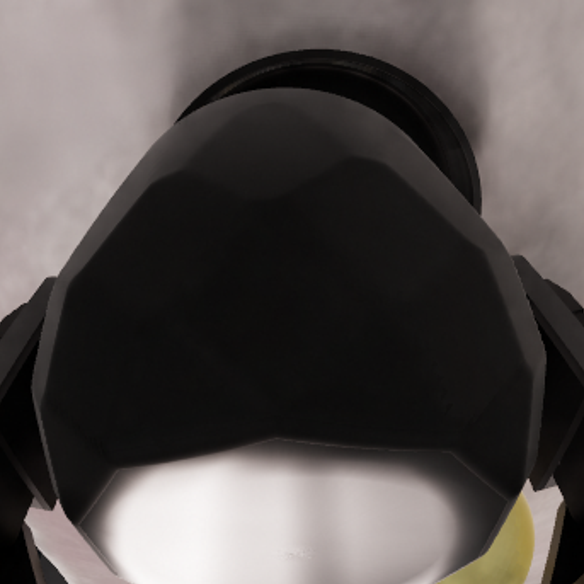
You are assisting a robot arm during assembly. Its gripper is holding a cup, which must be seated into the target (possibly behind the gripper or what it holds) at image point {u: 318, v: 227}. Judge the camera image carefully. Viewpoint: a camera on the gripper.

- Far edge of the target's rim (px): x=330, y=357
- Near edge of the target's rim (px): x=299, y=59
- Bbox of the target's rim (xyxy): [155, 58, 473, 357]
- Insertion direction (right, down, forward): [0.01, -0.33, 0.95]
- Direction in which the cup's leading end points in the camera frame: [0.00, -0.37, 0.93]
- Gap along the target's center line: 10.1 mm
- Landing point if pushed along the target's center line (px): x=283, y=242
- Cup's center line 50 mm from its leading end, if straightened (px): x=289, y=434
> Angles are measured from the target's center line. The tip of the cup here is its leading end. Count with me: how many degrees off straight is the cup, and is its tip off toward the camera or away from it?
3 degrees, toward the camera.
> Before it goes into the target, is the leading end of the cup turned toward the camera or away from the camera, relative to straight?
toward
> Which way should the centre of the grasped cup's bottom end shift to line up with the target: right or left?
Right
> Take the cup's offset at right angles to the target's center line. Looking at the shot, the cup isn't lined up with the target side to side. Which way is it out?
Left
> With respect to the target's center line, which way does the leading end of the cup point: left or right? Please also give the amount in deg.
0°
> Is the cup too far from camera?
Yes
